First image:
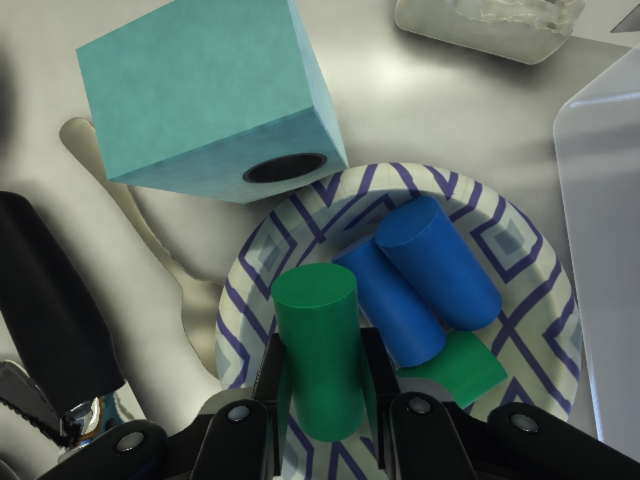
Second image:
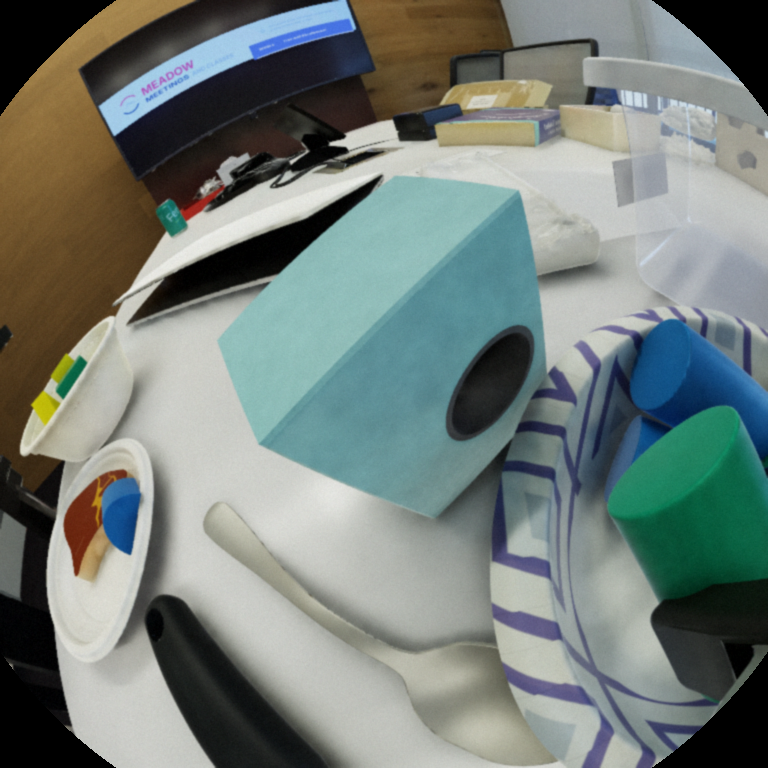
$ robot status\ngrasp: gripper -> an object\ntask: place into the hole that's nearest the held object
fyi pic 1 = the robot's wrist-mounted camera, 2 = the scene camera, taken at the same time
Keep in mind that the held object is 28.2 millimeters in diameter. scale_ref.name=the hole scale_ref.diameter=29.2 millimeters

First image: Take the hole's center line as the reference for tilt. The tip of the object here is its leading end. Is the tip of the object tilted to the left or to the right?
The tip is tilted to the right.
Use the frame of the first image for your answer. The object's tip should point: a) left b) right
a
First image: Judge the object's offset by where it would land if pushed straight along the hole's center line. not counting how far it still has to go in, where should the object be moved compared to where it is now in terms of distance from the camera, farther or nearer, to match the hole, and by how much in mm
farther, 15.7 mm
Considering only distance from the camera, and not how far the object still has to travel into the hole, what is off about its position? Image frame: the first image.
It is too close to the camera
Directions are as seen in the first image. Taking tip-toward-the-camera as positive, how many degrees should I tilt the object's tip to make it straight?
-23 degrees
